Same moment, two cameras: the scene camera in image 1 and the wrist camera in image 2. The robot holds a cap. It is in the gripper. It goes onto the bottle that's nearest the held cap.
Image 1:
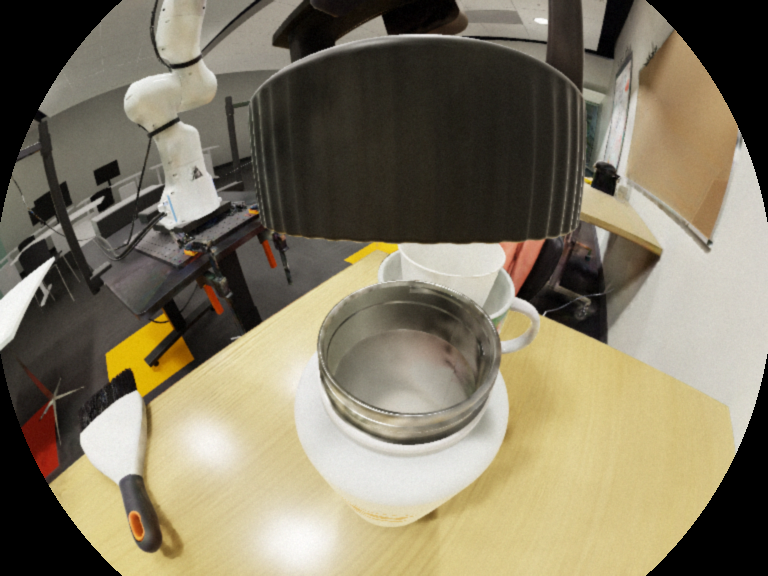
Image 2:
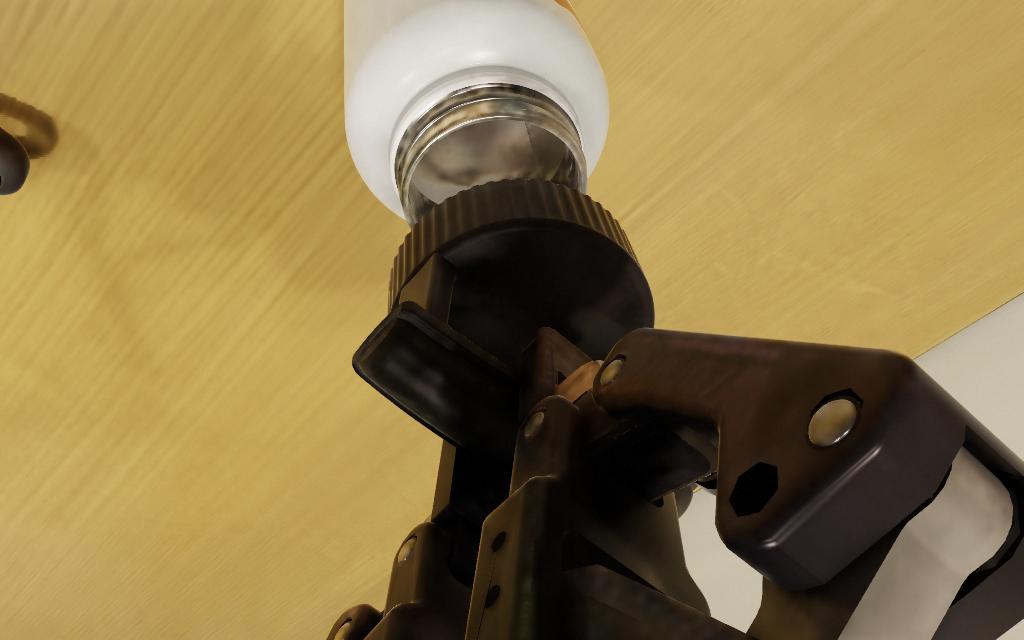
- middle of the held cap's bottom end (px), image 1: (419, 202)
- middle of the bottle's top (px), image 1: (410, 332)
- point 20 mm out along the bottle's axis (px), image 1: (415, 279)
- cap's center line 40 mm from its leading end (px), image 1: (412, 35)
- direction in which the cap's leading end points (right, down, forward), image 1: [0.04, 0.90, 0.44]
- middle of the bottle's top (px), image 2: (495, 197)
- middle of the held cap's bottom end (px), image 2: (513, 289)
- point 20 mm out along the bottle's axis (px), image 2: (504, 239)
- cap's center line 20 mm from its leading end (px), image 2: (522, 333)
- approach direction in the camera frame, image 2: [-0.14, -0.72, 0.68]
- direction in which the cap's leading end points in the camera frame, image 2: [-0.11, -0.59, 0.80]
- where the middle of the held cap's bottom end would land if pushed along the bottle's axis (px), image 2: (494, 197)
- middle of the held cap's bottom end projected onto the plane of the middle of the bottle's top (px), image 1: (409, 332)
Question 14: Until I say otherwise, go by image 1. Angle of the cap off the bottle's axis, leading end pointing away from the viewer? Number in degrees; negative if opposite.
-10
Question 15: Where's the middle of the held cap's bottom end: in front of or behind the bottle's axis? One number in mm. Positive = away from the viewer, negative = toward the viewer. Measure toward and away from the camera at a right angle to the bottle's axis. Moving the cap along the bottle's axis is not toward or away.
0.0
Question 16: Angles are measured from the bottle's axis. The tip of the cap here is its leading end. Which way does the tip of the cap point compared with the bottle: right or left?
Right
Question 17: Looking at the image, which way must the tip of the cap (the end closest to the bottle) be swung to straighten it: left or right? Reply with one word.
left
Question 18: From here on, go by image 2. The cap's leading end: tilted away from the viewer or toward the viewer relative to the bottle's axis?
away
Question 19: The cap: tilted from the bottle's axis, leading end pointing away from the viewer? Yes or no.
yes
